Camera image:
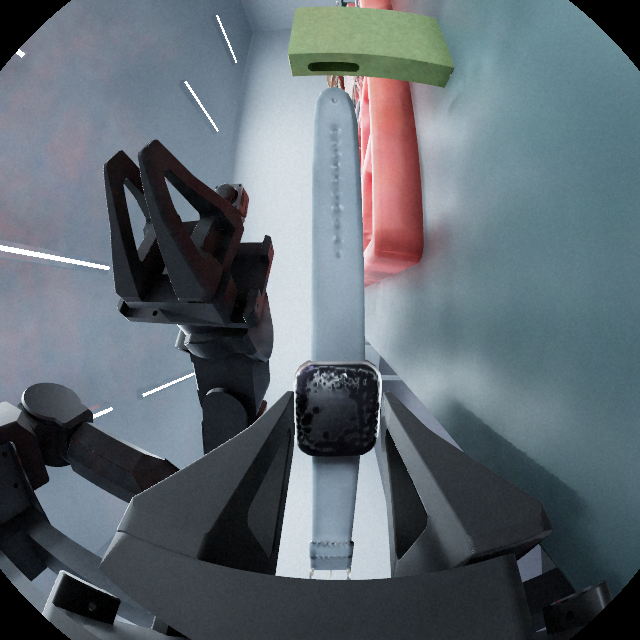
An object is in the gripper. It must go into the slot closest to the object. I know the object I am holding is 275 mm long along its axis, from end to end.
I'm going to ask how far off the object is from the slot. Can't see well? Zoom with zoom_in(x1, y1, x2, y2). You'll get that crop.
zoom_in(270, 30, 450, 210)
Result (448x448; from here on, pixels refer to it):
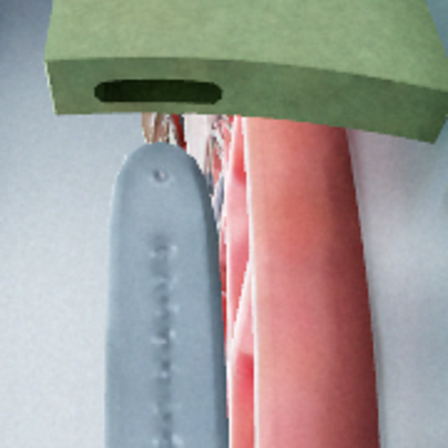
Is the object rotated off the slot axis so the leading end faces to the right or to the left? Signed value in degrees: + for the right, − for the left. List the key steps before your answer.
Leading end at [159, 145]
50 mm back along its center line: [164, 340]
If it were straight, that would be at [156, 341]
The difference has a component of 7.7 px to the right
At about 5.79 px/mm, that's 7.7 / 5.79 = 1.3 mm
Its back end leans asin(1.3 / 50) = 1° that way, so its leading end points to the left
Answer: -1
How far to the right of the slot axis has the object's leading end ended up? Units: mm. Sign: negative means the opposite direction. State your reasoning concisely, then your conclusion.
Leading end at [159, 145], slot at [158, 91]
Gap along the axis ≈ 5.7 mm
Pushed straight in, it lands at [160, 127]
Its miss has a component of 2.4 px to the right
Scale that way ≈ 5.05 px/mm
Offset = 2.4 / 5.05 = 0.5 mm
Answer: 0.5
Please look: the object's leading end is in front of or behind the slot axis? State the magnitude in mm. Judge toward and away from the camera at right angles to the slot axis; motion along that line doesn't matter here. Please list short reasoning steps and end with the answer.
Leading end at [159, 145], slot at [158, 91]
Gap along the axis ≈ 5.7 mm
Pushed straight in, it lands at [160, 127]
Its miss has a component of 36.8 px away from the viewer
Scale that way ≈ 3.29 px/mm
Offset = 36.8 / 3.29 = 11.2 mm
Answer: 11.2 mm behind
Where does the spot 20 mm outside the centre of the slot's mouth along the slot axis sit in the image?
[157, 156]
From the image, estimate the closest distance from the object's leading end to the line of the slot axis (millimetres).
11.2
